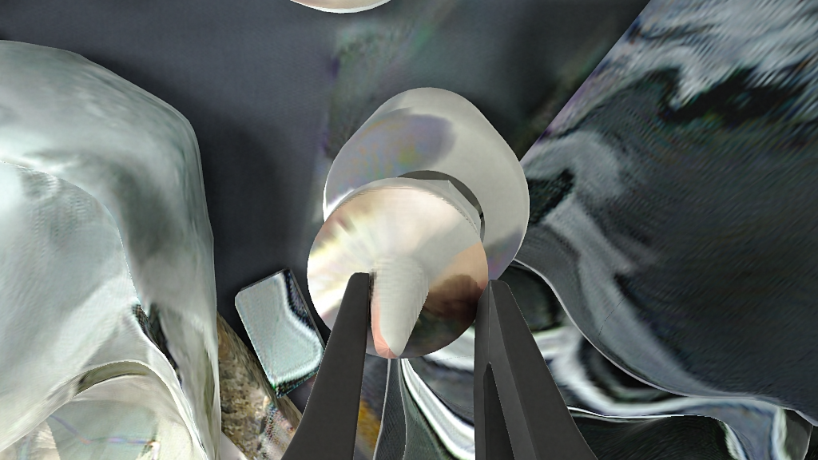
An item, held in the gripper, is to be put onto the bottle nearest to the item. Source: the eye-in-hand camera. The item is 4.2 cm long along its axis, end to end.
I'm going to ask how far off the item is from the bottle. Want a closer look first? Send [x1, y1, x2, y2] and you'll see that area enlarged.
[240, 60, 550, 370]
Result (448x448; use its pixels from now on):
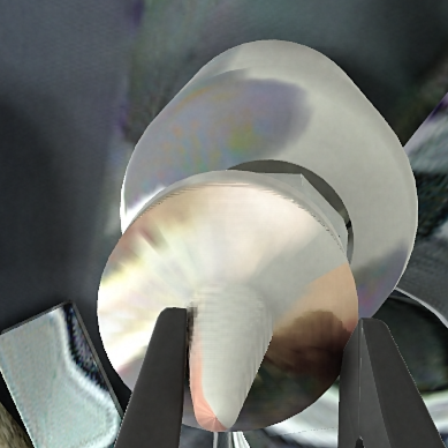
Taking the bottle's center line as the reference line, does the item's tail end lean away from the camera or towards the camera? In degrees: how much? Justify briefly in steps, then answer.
Leading end at [230, 285]
30 mm back along its center line: [221, 369]
If it were straight, that would be at [219, 373]
The difference has a component of 4.7 px towards the camera
At about 7.43 px/mm, that's 4.7 / 7.43 = 0.6 mm
Its tail end leans asin(0.6 / 30) = 1° that way, so its leading end points away from the camera
Answer: 1° towards
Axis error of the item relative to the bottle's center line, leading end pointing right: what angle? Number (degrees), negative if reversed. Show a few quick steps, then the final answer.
Leading end at [230, 285]
30 mm back along its center line: [221, 369]
If it were straight, that would be at [219, 373]
The difference has a component of 1.6 px right
At about 8.23 px/mm, that's 1.6 / 8.23 = 0.2 mm
Its tail end leans asin(0.2 / 30) = 0° that way
Answer: 0
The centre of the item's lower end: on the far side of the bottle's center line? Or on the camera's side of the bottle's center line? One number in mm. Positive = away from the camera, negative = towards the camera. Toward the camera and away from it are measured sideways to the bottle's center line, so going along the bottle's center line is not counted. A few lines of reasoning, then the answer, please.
Leading end at [230, 285], bottle at [267, 262]
Gap along the axis ≈ 23.4 mm
Pushed straight on, it lands at [236, 239]
Its miss has a component of 20.8 px towards the camera
Scale that way ≈ 5.11 px/mm
Offset = 20.8 / 5.11 = 4.1 mm
Answer: -4.1
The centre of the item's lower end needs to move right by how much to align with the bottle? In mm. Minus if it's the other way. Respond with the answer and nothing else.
5.9
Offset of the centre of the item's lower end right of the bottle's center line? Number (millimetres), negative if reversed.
-5.9
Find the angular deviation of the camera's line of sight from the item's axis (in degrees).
20
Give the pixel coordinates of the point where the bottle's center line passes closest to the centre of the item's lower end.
[266, 311]
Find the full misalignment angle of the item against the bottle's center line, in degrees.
1
